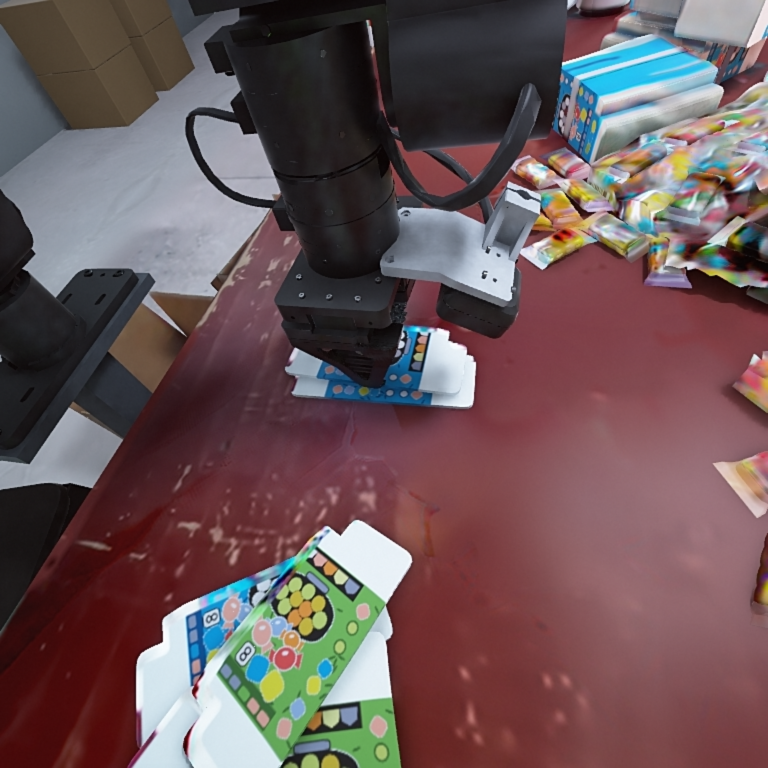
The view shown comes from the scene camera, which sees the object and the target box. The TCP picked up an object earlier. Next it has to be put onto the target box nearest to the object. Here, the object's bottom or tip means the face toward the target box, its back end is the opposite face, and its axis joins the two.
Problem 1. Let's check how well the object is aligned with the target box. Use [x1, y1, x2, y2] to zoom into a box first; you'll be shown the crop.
[150, 220, 510, 580]
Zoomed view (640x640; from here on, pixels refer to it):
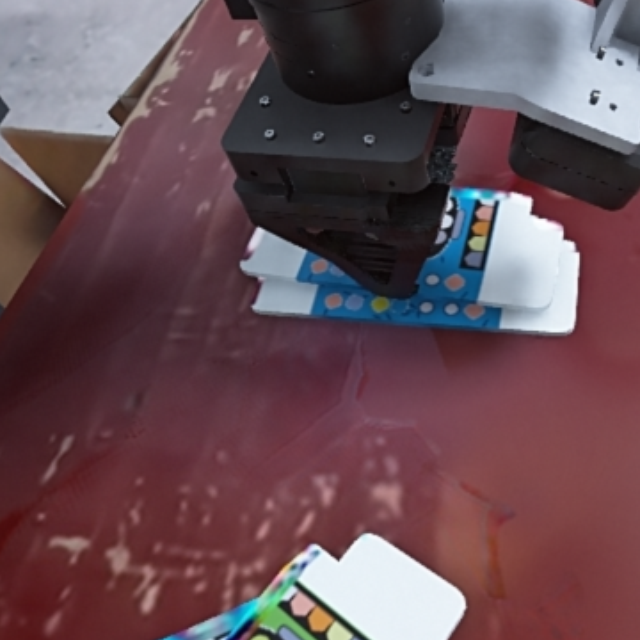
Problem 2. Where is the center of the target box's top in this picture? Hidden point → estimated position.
[415, 262]
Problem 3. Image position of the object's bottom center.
[403, 238]
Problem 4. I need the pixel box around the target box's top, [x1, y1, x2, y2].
[250, 207, 578, 330]
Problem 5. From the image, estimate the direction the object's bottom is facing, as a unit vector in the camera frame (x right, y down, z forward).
[0.15, 0.58, 0.80]
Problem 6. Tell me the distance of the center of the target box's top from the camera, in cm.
32.1 cm
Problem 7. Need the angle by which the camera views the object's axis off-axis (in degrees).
41
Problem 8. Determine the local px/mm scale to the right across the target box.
2.3
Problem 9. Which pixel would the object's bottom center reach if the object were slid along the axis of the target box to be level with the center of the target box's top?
[403, 239]
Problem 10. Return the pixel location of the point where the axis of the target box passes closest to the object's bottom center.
[414, 261]
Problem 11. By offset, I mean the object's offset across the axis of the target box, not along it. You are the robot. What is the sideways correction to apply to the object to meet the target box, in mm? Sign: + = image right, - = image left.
+2.3 mm
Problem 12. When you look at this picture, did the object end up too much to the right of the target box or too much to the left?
left
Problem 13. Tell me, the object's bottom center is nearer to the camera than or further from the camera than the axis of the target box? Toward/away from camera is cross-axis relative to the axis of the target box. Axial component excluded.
further
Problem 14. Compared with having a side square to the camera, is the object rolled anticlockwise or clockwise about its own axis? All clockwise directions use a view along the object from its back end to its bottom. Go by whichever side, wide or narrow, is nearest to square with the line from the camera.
clockwise
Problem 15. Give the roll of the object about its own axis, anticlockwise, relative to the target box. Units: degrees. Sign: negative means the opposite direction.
-4
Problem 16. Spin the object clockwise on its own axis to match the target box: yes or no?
no
